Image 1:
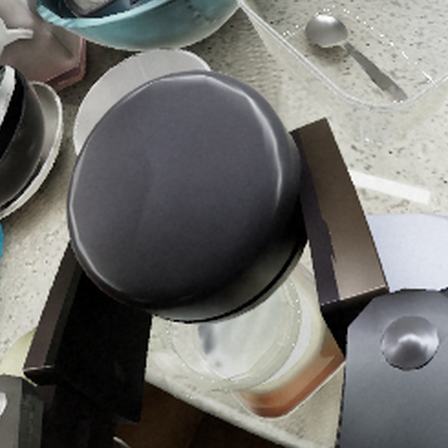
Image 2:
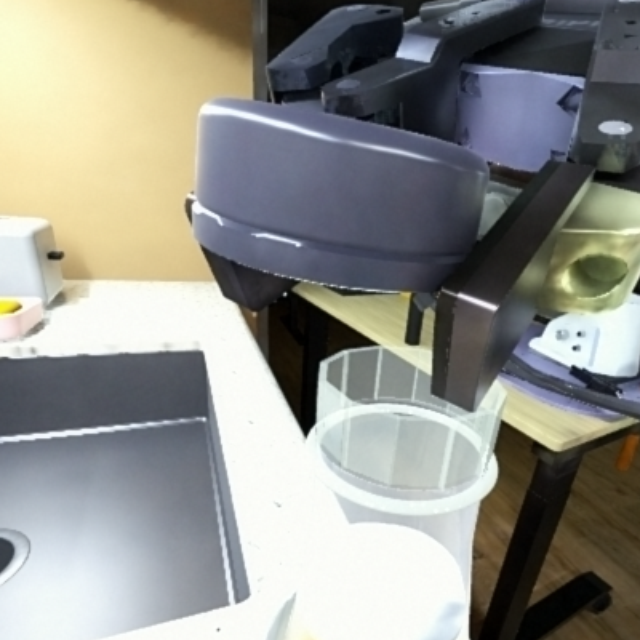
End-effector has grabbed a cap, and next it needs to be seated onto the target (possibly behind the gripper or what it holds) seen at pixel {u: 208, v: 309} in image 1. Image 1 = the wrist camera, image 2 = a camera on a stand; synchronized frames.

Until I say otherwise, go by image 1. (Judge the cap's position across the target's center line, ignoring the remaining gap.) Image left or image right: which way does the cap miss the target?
Image right
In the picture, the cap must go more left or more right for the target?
More left
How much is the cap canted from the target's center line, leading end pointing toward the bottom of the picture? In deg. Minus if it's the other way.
0
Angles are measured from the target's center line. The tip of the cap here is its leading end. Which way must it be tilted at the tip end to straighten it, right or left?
left
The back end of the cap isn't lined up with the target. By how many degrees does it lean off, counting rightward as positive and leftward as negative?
-6°
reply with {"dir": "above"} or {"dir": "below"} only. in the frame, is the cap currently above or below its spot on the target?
{"dir": "above"}
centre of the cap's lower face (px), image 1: (201, 208)
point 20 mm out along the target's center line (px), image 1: (174, 295)
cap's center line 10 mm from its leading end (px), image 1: (175, 187)
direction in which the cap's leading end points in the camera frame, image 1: [0.42, 0.35, 0.83]
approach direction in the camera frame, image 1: [0.33, 0.37, 0.87]
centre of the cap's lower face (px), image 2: (338, 251)
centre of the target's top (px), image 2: (410, 377)
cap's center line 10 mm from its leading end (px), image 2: (348, 177)
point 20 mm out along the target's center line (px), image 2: (426, 267)
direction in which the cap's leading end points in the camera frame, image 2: [-0.17, 0.87, 0.46]
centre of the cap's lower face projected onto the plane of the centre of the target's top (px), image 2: (330, 385)
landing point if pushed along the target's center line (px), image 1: (232, 242)
